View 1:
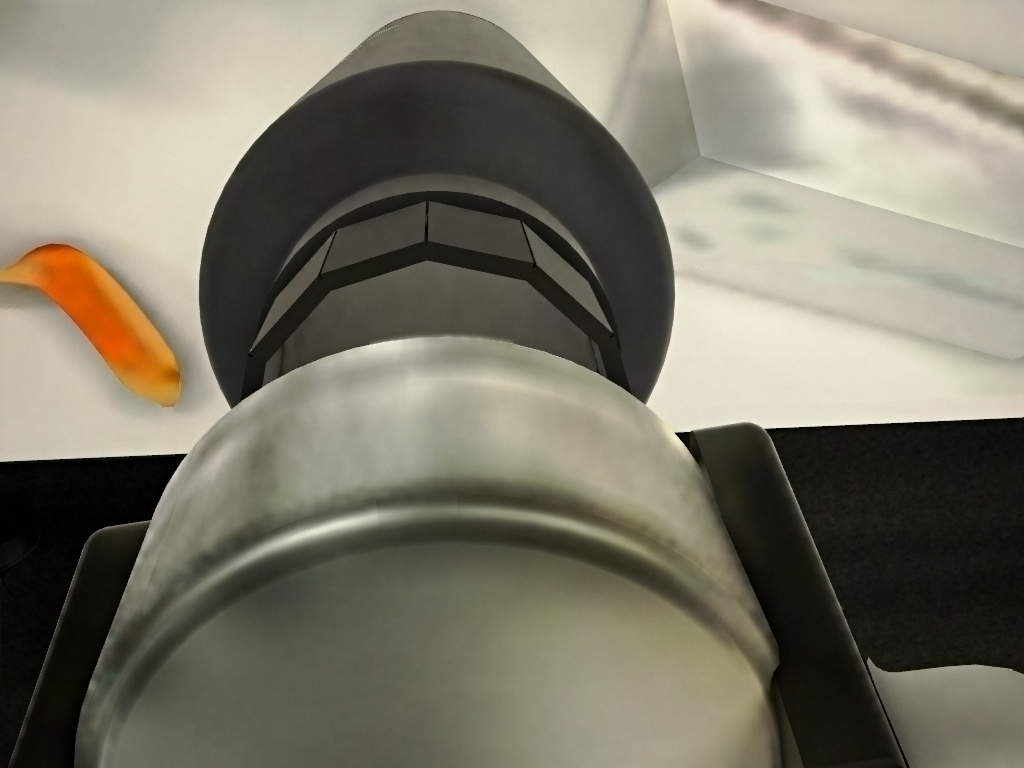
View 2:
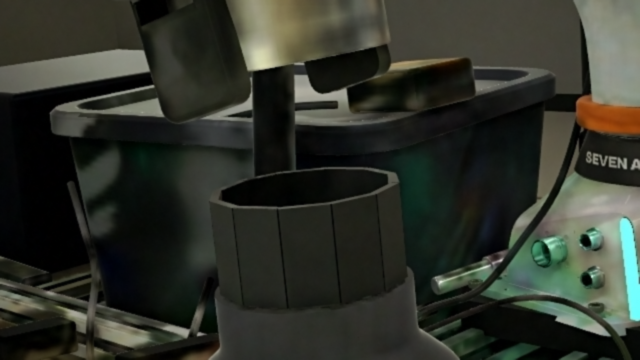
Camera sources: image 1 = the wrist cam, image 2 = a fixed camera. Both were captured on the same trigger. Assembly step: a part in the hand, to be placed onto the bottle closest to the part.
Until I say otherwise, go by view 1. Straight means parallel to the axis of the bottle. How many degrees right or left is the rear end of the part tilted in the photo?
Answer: 2° right.

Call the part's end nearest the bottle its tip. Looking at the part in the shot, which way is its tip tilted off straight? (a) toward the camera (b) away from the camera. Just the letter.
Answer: a

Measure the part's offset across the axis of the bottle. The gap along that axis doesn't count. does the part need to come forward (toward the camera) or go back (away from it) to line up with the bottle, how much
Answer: forward, 3.0 mm

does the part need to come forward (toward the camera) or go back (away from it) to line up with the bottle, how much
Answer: forward, 3.0 mm

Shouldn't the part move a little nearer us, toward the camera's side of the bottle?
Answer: Yes
